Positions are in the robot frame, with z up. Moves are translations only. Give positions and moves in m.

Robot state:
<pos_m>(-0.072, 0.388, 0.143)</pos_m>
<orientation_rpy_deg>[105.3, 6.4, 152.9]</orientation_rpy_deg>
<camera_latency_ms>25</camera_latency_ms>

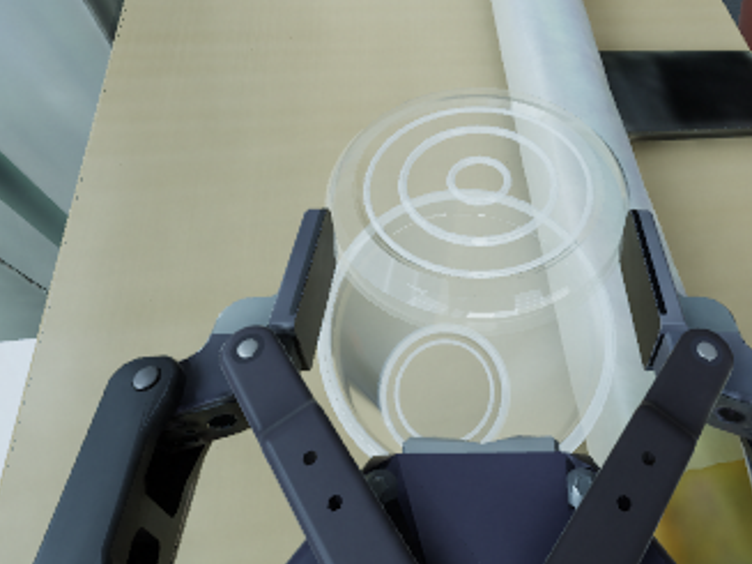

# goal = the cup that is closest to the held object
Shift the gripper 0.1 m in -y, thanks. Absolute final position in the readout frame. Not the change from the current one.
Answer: (-0.072, 0.288, 0.143)
